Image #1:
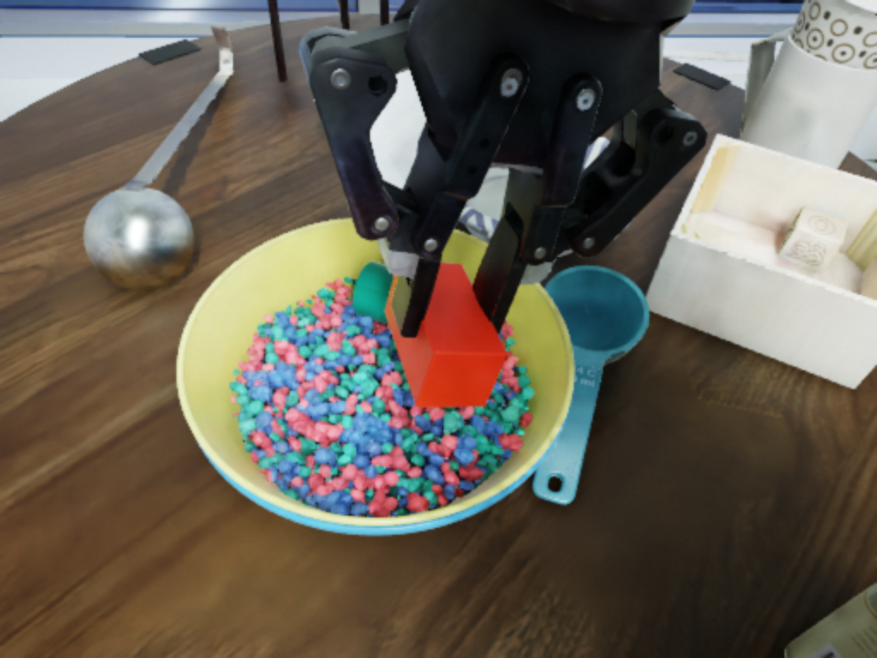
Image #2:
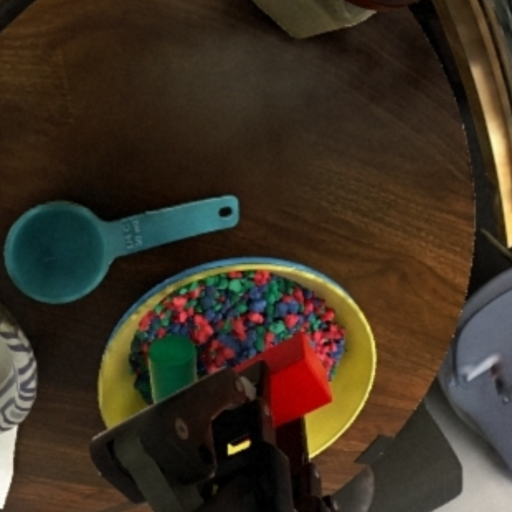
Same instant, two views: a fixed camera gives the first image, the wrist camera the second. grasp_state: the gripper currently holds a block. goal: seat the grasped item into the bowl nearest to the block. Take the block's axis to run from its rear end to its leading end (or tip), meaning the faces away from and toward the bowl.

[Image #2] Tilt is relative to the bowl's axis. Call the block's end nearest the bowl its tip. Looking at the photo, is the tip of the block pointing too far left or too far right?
It's pointing too far right.

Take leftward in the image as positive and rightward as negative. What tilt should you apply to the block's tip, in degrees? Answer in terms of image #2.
11°

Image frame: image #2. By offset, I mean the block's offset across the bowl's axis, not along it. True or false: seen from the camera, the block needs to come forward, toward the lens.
False

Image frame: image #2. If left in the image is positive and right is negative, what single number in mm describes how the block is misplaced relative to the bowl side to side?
-16.5 mm

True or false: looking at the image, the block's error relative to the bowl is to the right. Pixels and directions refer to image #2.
True

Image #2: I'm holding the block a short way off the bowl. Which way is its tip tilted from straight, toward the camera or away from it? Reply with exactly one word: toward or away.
away

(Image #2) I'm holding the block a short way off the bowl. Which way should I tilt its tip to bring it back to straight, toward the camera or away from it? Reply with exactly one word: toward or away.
toward

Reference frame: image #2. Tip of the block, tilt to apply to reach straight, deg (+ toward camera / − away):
11°
